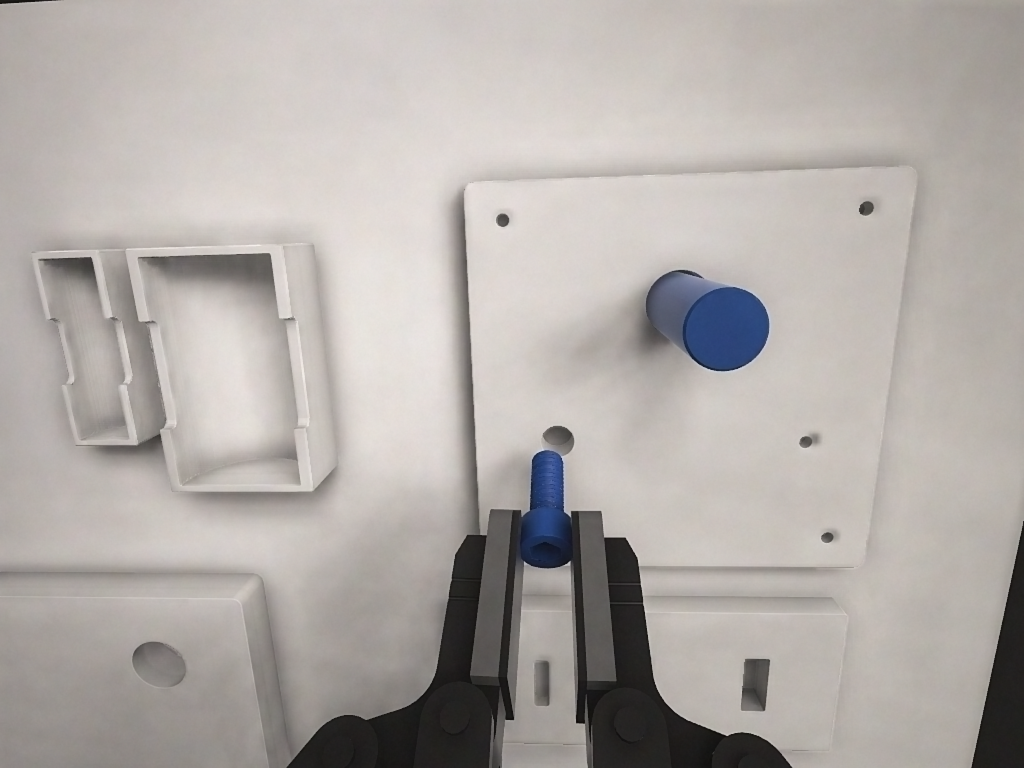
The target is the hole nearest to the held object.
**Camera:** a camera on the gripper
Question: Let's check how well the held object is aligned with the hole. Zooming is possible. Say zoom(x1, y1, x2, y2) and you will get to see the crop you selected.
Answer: zoom(450, 410, 620, 580)
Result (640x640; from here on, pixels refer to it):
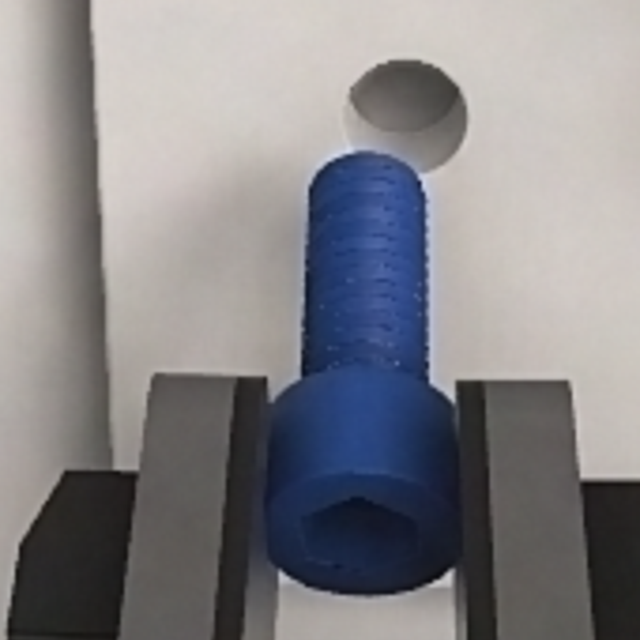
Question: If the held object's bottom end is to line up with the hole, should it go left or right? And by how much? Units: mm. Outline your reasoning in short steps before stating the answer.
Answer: Leading end at x=367, y=193, hole at x=405, y=119
Gap along the axis ≈ 10.4 mm
Pushed straight in, it lands at x=367, y=140
Its miss has a component of 38.6 px left
Scale that way ≈ 13.4 px/mm
Offset = 38.6 / 13.4 = 2.9 mm
=> 2.9 mm right
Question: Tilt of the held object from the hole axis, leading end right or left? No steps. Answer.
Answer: right
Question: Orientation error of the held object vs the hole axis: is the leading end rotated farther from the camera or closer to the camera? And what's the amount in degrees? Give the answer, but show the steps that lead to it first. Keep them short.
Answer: If it were straight, the held object would be seen about 22° from end-on
It's seen about 47° from end-on
Its rear end leans 47 - 22 = 25° farther from the camera, so its leading end points closer to the camera
=> 25 degrees closer
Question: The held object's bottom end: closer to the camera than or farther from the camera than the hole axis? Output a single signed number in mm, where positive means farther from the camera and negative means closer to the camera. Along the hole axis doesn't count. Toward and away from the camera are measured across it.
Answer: 1.6
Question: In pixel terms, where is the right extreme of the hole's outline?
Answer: x=466, y=118
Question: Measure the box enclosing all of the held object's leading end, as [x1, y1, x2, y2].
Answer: [308, 151, 426, 233]
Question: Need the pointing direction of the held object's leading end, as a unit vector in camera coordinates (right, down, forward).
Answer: [0.06, -0.63, 0.78]
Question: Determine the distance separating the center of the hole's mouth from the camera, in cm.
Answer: 16.2 cm
